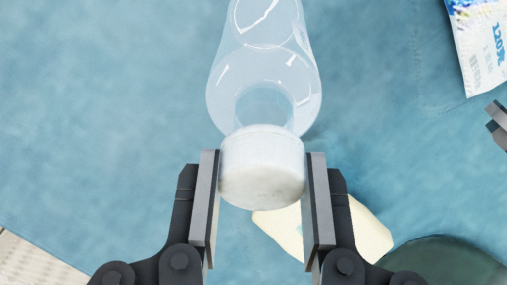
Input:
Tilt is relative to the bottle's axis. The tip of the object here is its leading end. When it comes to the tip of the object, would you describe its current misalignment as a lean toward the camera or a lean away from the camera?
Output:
Toward
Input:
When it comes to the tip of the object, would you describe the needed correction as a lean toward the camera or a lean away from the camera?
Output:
Away
